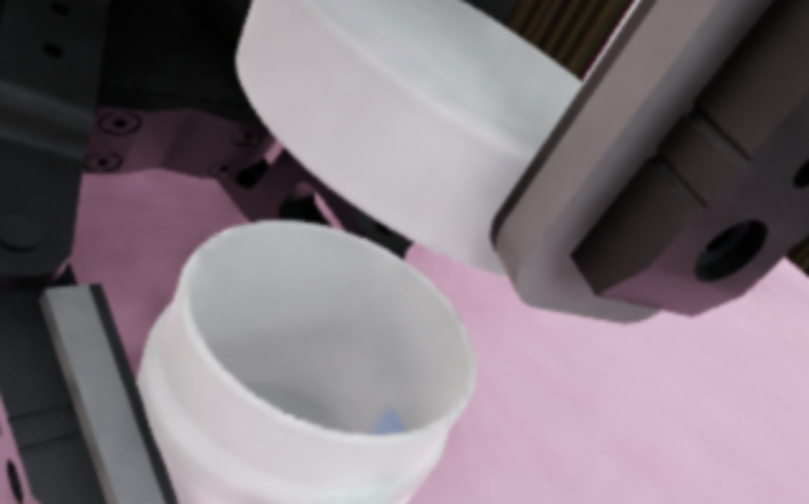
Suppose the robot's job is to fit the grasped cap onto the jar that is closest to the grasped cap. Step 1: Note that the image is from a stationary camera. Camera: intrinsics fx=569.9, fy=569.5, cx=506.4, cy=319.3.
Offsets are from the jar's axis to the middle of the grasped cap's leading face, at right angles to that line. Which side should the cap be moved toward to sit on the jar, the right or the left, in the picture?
left
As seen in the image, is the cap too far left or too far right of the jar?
Too far right
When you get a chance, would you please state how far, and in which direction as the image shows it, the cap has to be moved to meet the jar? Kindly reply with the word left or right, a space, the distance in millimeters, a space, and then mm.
left 2.0 mm
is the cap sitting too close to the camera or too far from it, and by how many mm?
too far from the camera, 4.9 mm
